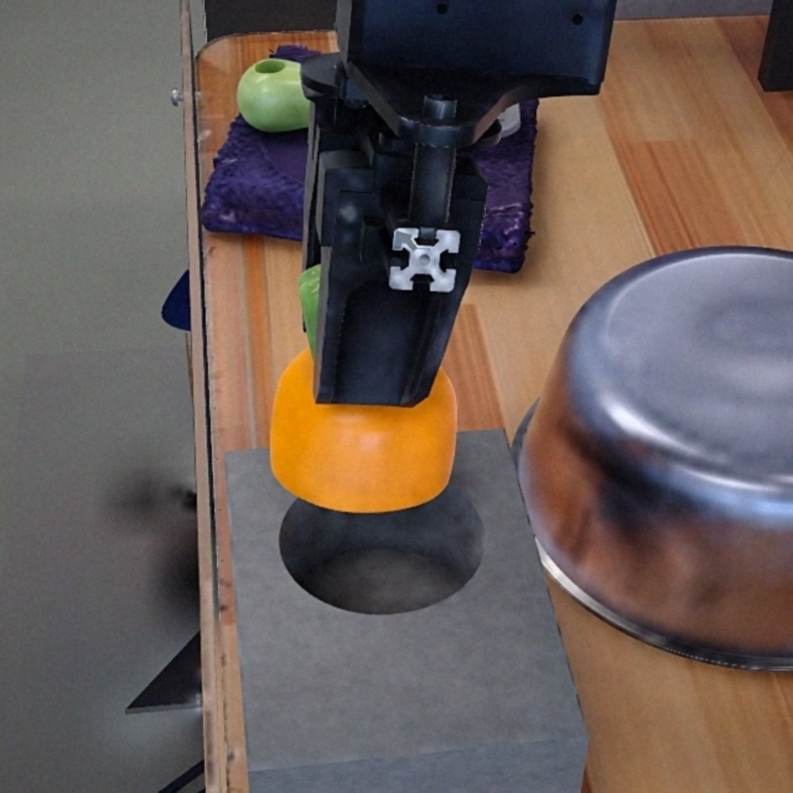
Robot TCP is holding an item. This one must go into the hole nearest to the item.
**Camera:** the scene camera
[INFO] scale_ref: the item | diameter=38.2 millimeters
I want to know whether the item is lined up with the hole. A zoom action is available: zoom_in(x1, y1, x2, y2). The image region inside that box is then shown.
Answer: zoom_in(180, 270, 600, 690)
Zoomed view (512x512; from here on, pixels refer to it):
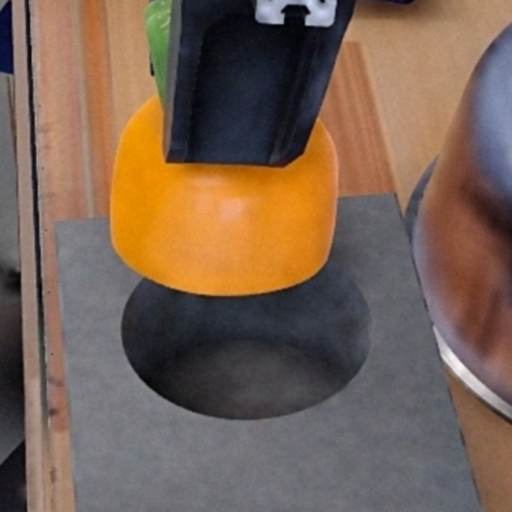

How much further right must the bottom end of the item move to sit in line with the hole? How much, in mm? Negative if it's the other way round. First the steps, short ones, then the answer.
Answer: Lower end at (219, 244), hole at (247, 325)
Gap along the axis ≈ 14.3 mm
Pushed straight in, it lands at (220, 303)
Its miss has a component of 27.0 px left
Scale that way ≈ 5.72 px/mm
Offset = 27.0 / 5.72 = 4.7 mm
Answer: 4.7

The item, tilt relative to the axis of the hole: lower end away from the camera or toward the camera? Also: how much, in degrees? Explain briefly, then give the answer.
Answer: Lower end at (219, 244)
10 mm back along its center line: (224, 192)
If it were straight, that would be at (219, 201)
The difference has a component of 10.9 px away from the camera
At about 4.03 px/mm, that's 10.9 / 4.03 = 2.7 mm
Its back end leans asin(2.7 / 10) = 16° that way, so its lower end points toward the camera
Answer: Toward, 16°

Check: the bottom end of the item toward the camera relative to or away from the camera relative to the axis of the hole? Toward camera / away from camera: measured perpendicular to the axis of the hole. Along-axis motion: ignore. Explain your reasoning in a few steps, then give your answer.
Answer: Lower end at (219, 244), hole at (247, 325)
Gap along the axis ≈ 14.3 mm
Pushed straight in, it lands at (220, 303)
Its miss has a component of 22.3 px away from the camera
Scale that way ≈ 4.14 px/mm
Offset = 22.3 / 4.14 = 5.4 mm
Answer: Away

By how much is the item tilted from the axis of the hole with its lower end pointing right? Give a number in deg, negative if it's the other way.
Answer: -5

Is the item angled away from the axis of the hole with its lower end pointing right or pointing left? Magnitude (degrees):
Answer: Left, 5°

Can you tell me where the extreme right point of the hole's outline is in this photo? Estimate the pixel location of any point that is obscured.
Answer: (373, 325)

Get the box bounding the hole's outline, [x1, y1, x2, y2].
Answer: [121, 239, 372, 419]

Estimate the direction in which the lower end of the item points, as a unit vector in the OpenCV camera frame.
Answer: [-0.09, 0.90, 0.43]

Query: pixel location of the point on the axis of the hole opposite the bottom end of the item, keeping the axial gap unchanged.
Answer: (247, 266)
